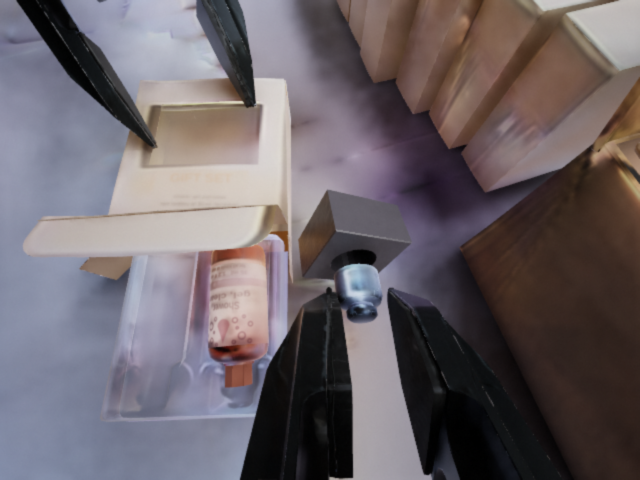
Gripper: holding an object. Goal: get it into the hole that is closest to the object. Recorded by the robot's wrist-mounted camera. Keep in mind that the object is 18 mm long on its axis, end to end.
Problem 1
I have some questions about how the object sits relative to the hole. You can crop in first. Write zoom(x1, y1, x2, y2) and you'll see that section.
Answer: zoom(280, 230, 390, 340)
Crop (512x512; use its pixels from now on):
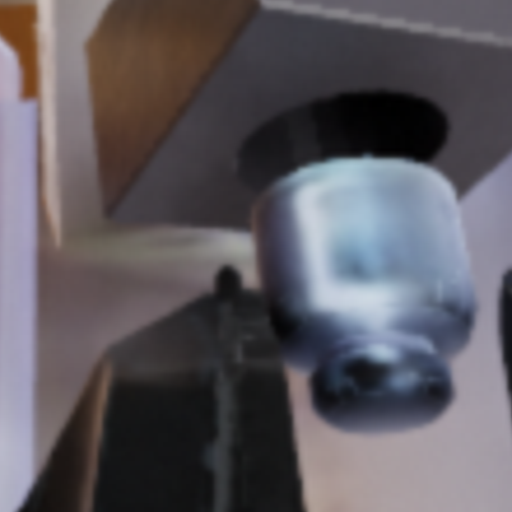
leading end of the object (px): [352, 208]
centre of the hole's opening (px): [341, 149]
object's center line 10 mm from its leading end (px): [368, 316]
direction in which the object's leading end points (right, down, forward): [-0.06, -0.79, 0.61]
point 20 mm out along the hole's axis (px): [392, 362]
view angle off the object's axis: 61°
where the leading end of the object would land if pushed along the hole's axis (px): [337, 145]
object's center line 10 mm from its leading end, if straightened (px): [377, 316]
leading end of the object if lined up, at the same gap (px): [356, 212]
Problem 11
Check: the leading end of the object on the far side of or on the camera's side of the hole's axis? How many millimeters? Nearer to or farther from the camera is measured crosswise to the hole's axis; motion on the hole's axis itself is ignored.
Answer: 0.9 mm to the camera's side
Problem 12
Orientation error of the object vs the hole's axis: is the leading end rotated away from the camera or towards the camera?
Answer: away
